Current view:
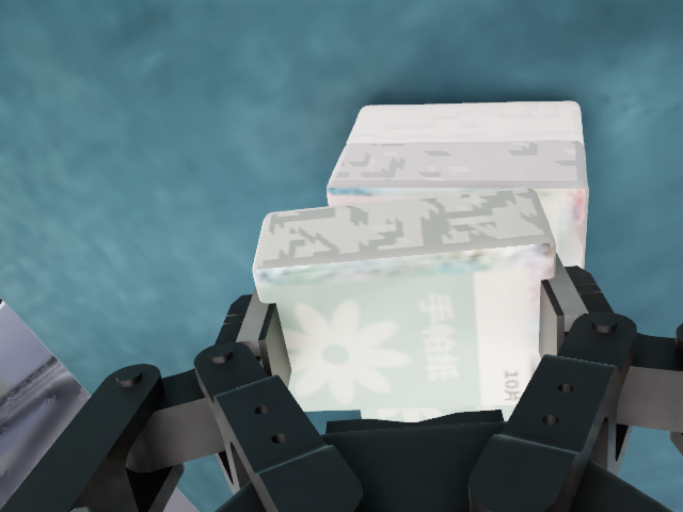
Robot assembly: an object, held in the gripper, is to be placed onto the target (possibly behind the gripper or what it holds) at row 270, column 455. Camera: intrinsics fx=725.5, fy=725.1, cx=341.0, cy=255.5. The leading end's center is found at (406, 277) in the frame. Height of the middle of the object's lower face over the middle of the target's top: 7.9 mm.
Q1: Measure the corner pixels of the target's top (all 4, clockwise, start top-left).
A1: (324, 188), (590, 190), (577, 346), (348, 333)
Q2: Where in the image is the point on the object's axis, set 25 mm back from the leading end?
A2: (411, 337)
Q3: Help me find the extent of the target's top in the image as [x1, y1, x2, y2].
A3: [324, 188, 590, 346]
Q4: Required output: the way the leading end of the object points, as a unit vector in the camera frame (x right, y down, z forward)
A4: [0.03, -0.58, 0.82]
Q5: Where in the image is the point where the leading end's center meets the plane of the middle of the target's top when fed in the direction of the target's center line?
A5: (410, 260)
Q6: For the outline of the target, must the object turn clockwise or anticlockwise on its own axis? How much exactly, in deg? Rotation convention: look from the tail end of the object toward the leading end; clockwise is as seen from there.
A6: 0 deg
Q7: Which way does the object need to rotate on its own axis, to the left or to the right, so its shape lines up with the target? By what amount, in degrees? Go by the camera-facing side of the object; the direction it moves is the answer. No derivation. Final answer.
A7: 0 deg
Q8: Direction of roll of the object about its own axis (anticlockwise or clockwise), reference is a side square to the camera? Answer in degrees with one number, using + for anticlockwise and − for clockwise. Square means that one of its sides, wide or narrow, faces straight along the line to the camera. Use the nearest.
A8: 1
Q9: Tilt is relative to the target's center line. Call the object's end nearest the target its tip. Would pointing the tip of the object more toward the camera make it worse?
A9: No
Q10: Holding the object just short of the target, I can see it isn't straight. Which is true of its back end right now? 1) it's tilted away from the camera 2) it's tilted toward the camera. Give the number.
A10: 2
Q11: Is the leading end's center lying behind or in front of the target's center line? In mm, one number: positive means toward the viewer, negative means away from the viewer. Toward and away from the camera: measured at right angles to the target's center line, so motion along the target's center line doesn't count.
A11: 0.3
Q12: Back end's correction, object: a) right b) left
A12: b
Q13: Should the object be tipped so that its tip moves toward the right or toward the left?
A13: Its tip should move toward the right.
